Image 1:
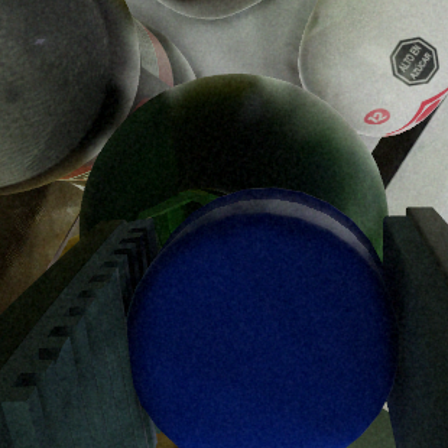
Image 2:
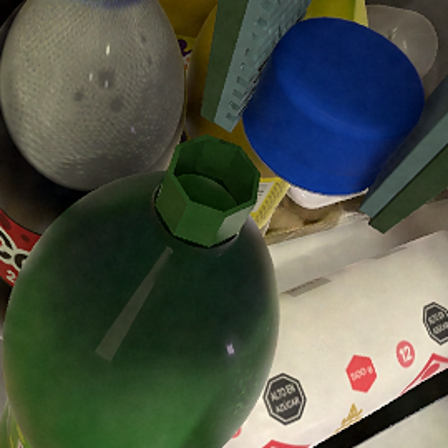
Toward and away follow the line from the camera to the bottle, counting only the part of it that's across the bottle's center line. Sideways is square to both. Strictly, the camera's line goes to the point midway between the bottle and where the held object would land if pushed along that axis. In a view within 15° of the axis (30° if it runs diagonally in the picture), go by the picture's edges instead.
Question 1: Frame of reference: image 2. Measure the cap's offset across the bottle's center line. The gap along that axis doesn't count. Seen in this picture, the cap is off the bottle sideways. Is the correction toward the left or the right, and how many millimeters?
Toward the left, 14.9 mm
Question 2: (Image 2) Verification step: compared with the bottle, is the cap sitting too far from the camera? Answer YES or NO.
NO
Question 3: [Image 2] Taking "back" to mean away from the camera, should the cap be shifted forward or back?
back
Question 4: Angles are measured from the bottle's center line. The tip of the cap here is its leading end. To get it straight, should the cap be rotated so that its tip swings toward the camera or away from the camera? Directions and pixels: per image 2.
Toward the camera
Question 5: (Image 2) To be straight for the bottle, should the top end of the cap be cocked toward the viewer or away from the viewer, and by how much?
Away from the viewer, 5°
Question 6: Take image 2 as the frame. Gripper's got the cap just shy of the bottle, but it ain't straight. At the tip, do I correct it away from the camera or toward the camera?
Toward
